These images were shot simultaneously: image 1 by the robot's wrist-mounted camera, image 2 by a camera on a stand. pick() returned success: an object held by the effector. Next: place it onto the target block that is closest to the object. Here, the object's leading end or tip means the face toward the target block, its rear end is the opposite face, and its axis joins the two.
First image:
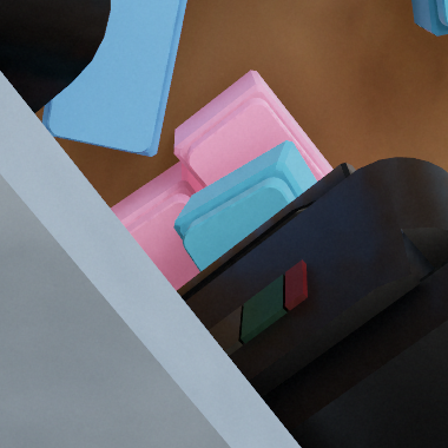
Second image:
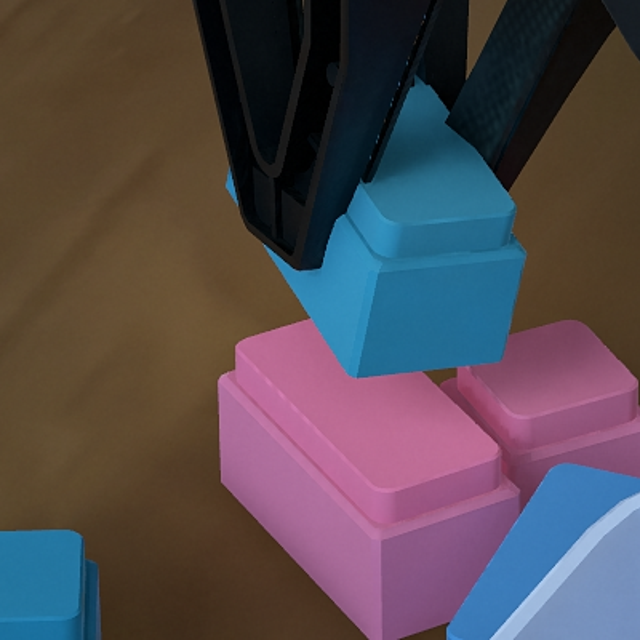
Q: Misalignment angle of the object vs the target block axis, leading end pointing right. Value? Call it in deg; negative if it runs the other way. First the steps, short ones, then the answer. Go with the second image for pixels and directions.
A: Leading end at x=361, y=272
10 mm back along its center line: x=376, y=203
If it were straight, that would be at x=361, y=200
The difference has a component of 14.9 px right
At about 8.51 px/mm, that's 14.9 / 8.51 = 1.8 mm
Its rear end leans asin(1.8 / 10) = 10° that way, so its leading end points left
Answer: -10

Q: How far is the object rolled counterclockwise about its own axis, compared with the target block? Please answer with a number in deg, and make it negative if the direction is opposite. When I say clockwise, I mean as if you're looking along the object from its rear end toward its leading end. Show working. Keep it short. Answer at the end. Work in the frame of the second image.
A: Across its leading end, its midline runs from x=284, y=280 to x=437, y=264
Matched to the target block, that would run from x=288, y=285 to x=434, y=259
So it's rolled about 6° clockwise
Answer: -6

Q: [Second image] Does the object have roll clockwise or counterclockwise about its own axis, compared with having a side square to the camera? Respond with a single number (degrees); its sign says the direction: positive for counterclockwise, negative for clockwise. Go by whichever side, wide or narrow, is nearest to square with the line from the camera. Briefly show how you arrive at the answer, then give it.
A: Across its leading end, its midline runs from x=284, y=280 to x=437, y=264
Square to the camera, that would run from x=279, y=255 to x=444, y=289
So it's rolled about 29° counterclockwise
Answer: 29

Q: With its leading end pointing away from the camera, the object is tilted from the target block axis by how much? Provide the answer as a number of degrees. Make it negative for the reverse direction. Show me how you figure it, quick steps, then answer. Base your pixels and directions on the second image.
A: Leading end at x=361, y=272
10 mm back along its center line: x=376, y=203
If it were straight, that would be at x=361, y=200
The difference has a component of 1.9 px towards the camera
At about 4.42 px/mm, that's 1.9 / 4.42 = 0.4 mm
Its rear end leans asin(0.4 / 10) = 2° that way, so its leading end points away from the camera
Answer: 2

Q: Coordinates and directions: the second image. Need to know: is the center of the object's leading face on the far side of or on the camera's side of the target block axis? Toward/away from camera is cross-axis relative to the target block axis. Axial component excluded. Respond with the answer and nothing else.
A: far side

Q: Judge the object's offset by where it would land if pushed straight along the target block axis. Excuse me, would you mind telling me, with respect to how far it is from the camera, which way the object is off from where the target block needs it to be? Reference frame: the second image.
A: Too far from the camera
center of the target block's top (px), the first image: x=286, y=208
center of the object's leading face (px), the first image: x=302, y=266
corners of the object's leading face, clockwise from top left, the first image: x=188, y=196, x=290, y=137, x=411, y=333, x=313, y=385
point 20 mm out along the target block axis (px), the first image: x=298, y=243
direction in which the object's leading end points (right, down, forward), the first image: [0.01, -0.33, 0.94]
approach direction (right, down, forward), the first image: [-0.17, -0.34, 0.92]
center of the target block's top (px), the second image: x=366, y=396
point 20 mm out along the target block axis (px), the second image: x=365, y=253
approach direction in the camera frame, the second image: [0.00, 0.85, 0.53]
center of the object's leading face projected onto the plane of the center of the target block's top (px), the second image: x=362, y=366
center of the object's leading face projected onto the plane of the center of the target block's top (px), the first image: x=294, y=241

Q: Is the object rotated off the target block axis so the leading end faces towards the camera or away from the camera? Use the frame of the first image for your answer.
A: away

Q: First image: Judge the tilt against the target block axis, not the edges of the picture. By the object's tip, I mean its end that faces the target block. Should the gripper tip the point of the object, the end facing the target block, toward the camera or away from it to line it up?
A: Toward the camera
